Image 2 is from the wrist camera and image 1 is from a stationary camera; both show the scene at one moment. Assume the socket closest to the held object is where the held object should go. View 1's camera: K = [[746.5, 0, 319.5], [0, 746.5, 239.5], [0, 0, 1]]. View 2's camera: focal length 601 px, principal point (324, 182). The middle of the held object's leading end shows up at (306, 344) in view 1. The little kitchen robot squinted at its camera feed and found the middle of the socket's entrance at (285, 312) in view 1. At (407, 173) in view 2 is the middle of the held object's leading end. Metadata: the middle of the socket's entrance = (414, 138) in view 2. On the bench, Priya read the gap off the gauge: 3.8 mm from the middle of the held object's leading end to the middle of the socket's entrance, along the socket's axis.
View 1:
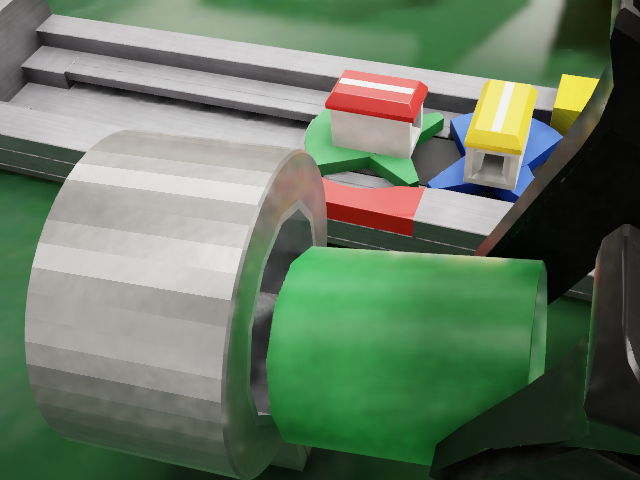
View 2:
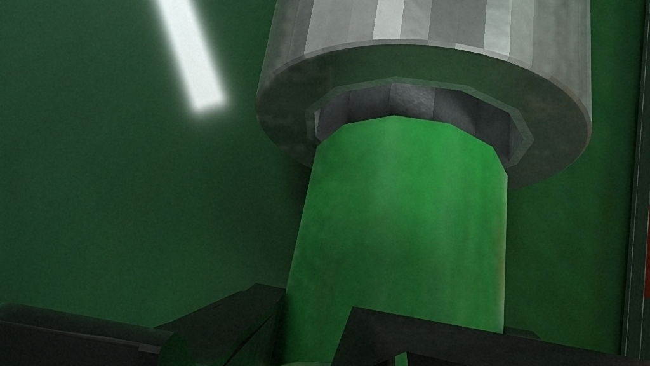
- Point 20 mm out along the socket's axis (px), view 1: (370, 327)
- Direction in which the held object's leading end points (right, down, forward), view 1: [-0.93, -0.05, 0.35]
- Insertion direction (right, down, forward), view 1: [-0.96, -0.14, 0.23]
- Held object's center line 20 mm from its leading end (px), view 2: (398, 245)
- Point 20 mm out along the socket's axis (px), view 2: (405, 219)
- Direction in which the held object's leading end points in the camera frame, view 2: [0.17, -0.85, 0.49]
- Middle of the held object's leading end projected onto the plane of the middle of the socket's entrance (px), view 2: (409, 159)
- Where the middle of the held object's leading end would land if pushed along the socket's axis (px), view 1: (291, 341)
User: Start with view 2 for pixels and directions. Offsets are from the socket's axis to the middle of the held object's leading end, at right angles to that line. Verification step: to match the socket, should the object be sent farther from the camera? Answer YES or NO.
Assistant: NO
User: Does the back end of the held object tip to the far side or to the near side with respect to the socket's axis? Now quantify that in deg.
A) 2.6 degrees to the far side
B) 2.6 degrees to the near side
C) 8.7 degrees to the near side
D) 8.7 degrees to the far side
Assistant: C
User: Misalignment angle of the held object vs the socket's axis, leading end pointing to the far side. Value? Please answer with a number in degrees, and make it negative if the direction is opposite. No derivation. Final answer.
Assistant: +8.7
